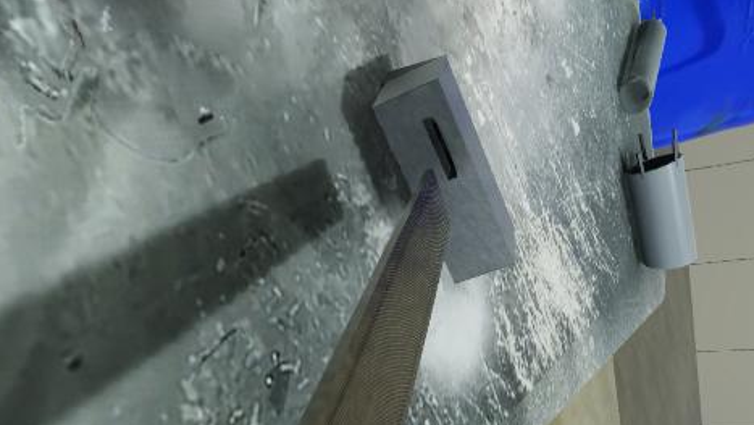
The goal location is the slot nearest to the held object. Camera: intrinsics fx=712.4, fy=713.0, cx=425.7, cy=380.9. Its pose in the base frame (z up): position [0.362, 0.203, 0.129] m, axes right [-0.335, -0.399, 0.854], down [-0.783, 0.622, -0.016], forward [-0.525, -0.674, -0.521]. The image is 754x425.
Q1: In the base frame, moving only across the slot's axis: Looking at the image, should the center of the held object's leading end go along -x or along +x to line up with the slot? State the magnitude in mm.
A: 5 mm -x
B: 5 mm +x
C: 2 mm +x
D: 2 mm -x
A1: B

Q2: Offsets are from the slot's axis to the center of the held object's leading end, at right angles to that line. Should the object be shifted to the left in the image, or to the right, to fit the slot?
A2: It should be shifted to the left.

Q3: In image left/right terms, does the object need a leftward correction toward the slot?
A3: Yes

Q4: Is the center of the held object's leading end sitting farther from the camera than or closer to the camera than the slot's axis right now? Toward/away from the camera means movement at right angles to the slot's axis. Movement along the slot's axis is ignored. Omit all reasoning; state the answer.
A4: Farther

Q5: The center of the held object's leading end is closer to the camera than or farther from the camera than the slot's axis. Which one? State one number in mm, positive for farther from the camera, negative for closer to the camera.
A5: 5

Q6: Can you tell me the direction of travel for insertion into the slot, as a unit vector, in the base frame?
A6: [0.01, -0.95, -0.32]

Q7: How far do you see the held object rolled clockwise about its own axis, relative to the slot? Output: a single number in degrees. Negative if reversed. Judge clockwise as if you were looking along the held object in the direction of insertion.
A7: 6

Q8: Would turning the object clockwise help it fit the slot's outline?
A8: No.

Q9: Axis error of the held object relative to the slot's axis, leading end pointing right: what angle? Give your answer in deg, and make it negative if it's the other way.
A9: 2

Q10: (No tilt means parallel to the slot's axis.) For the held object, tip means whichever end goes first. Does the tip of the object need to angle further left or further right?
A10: Further left

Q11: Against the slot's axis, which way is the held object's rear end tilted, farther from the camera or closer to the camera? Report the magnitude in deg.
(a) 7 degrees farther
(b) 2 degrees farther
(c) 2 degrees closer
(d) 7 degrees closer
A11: c

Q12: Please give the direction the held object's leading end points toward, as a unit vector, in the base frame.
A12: [-0.04, -0.95, -0.31]
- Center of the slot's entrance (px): (441, 148)
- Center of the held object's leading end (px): (439, 199)
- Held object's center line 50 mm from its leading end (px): (412, 281)
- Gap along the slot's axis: 26 mm
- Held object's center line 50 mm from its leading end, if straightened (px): (419, 291)
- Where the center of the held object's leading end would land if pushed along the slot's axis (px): (446, 166)
